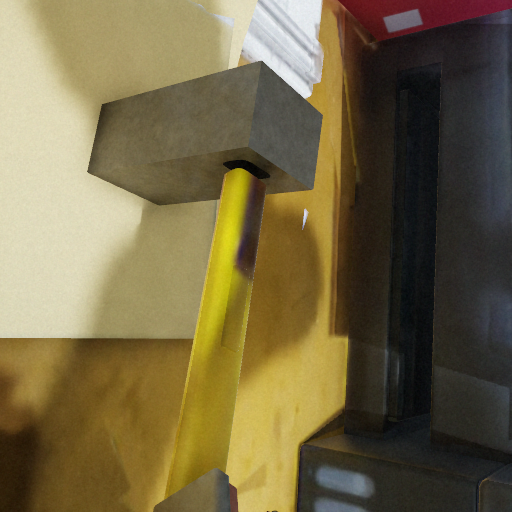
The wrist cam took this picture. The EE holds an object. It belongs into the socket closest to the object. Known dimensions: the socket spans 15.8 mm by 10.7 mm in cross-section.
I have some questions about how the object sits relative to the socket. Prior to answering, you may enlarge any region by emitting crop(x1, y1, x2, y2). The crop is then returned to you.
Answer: crop(160, 100, 380, 320)
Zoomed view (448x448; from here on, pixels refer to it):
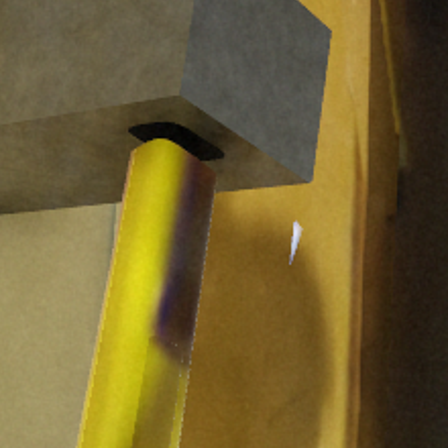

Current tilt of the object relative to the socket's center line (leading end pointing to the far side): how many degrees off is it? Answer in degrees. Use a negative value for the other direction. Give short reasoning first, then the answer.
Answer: If it were straight, the object would be seen about 70° from end-on
It's seen about 55° from end-on
Its back end leans 70 - 55 = 15° to the near side, so its leading end points to the far side
So: 15

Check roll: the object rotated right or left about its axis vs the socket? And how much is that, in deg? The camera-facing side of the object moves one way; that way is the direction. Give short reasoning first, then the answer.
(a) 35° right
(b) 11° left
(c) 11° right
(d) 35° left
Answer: Across its leading end, its midline runs from (146, 135) to (204, 175)
Matched to the socket, that would run from (152, 133) to (198, 177)
So it's rolled about 11° left
So: b
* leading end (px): (175, 156)
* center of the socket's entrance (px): (177, 142)
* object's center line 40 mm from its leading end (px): (138, 381)
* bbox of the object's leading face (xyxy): [137, 131, 213, 179]
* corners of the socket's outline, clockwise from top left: (119, 127), (173, 119), (232, 157), (179, 164)
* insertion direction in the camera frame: [0.14, -0.96, 0.22]
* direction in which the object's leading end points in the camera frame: [0.13, -0.88, 0.47]
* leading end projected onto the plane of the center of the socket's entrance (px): (177, 148)
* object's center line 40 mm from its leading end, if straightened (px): (137, 401)
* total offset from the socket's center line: 2.4 mm
